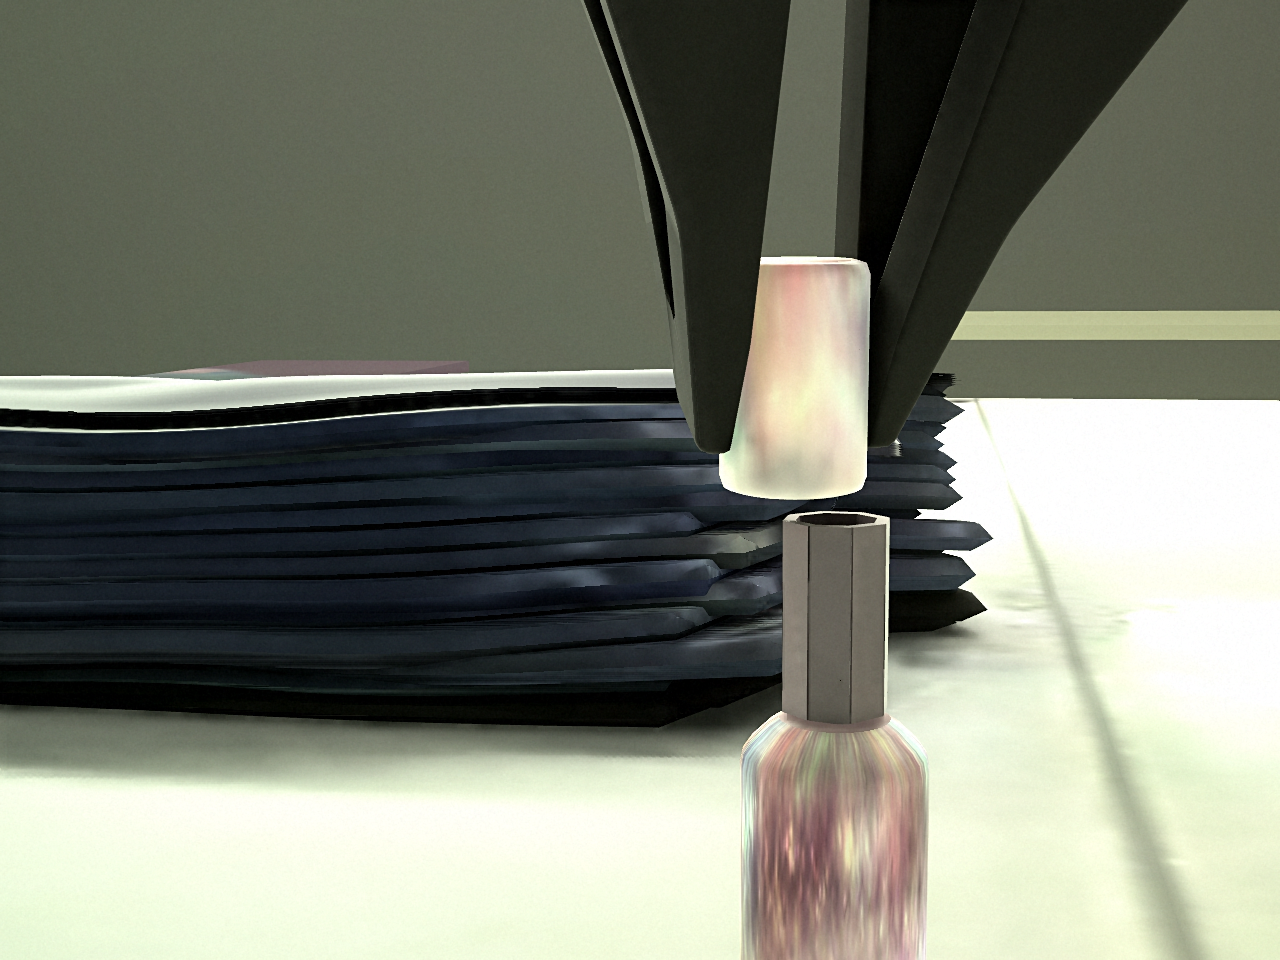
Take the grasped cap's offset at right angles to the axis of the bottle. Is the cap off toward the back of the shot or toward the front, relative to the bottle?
Toward the front

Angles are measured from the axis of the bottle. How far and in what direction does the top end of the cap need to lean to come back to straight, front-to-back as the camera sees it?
3.4° away from the camera

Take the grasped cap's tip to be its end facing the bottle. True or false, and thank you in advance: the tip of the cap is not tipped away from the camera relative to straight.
False

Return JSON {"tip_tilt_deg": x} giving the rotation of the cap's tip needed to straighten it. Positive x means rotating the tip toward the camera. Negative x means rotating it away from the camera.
{"tip_tilt_deg": 3.4}

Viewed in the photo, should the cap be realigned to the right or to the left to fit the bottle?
Right

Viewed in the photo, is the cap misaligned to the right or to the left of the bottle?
Left

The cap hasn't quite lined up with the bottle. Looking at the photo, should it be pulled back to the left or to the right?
It should be pulled back to the right.
